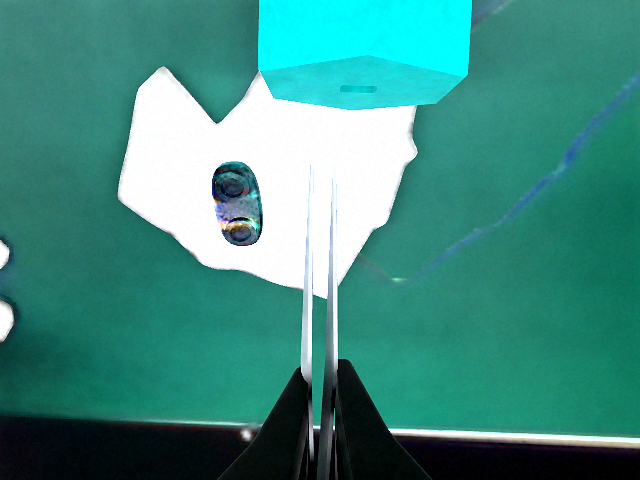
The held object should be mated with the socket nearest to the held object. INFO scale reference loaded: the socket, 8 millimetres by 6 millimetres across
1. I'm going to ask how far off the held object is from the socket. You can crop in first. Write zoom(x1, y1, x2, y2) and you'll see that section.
zoom(230, 20, 480, 270)
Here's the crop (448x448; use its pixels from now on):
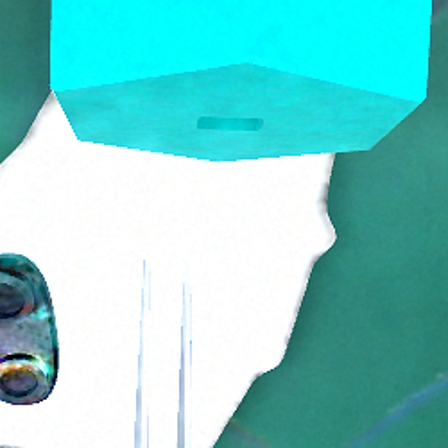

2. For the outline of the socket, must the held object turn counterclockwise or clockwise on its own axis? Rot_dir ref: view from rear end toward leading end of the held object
Counterclockwise

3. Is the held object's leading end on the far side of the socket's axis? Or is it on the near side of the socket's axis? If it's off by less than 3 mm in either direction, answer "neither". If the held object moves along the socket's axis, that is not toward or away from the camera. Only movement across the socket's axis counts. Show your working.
Leading end at (167, 259), socket at (229, 124)
Gap along the axis ≈ 16.6 mm
Pushed straight in, it lands at (171, 123)
Its miss has a component of 0.8 px to the far side
Scale that way ≈ 2.08 px/mm
Offset = 0.8 / 2.08 = 0.4 mm
So: neither

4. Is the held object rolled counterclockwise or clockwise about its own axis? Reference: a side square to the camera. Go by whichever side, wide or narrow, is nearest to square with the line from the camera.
Clockwise

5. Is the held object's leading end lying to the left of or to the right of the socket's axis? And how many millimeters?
7.1 mm left

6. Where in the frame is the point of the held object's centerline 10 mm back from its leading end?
(165, 340)

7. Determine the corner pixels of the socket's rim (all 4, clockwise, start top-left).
(197, 116), (265, 118), (259, 131), (196, 129)

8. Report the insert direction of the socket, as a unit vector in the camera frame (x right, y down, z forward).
[0.03, -1.00, -0.08]

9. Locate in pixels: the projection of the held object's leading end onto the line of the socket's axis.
(224, 261)
